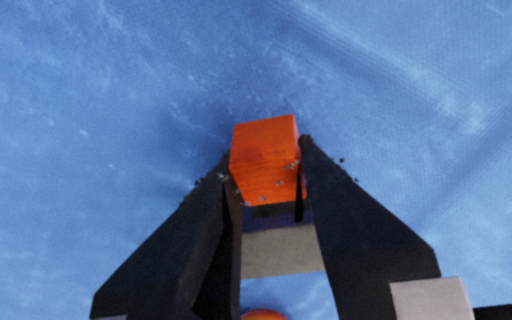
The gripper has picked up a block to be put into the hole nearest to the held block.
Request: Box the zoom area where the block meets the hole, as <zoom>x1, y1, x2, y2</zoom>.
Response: <zoom>180, 90, 390, 300</zoom>
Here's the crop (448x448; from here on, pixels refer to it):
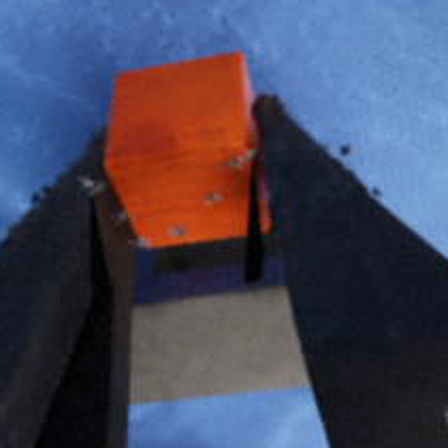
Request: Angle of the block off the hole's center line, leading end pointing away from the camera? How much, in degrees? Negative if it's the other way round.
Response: +12
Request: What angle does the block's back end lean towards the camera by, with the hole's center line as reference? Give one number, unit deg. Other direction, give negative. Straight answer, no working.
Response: +12
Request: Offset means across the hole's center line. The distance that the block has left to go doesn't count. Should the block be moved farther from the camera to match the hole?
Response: Yes
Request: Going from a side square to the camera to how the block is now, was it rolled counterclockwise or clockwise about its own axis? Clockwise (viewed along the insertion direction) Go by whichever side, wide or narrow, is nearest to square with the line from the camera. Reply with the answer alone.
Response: clockwise
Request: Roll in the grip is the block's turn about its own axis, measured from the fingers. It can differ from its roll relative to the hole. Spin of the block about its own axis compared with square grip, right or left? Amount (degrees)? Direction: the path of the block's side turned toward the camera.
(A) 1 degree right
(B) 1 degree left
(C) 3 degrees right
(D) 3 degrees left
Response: D
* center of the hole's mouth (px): (216, 225)
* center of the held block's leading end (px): (205, 193)
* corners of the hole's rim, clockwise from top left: (163, 199), (277, 180), (279, 257), (150, 275)
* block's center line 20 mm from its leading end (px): (181, 122)
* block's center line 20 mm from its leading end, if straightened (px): (181, 109)
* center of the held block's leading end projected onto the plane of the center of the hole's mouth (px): (221, 245)
